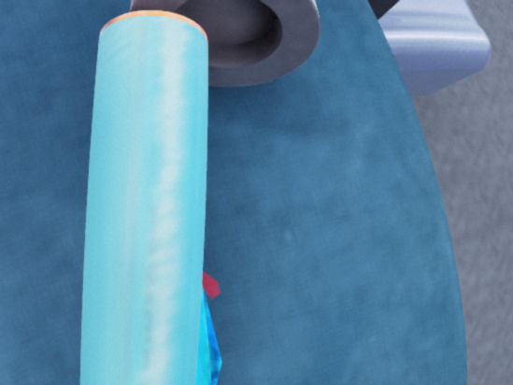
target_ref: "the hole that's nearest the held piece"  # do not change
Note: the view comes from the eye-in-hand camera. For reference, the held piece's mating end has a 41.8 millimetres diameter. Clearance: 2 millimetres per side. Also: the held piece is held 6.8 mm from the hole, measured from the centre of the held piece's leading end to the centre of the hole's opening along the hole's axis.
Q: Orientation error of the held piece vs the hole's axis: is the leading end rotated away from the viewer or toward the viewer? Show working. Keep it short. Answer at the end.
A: If it were straight, the held piece would be seen about 45° from end-on
It's seen about 57° from end-on
Its back end leans 57 - 45 = 12° away from the viewer, so its leading end points toward the viewer
So: Toward
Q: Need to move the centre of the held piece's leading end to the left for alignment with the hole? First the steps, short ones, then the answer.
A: Leading end at x=153, y=39, hole at x=225, y=33
Gap along the axis ≈ 6.8 mm
Pushed straight in, it lands at x=154, y=27
Its miss has a component of 71.2 px to the left
Scale that way ≈ 2.54 px/mm
Offset = 71.2 / 2.54 = 28.0 mm
So: No
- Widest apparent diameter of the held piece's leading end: 108 px
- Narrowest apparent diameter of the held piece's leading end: 54 px
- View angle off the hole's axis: 44°
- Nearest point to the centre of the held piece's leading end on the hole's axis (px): x=226, y=44
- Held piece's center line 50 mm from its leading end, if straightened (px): x=147, y=140
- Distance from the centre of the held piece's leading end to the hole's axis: 28.2 mm
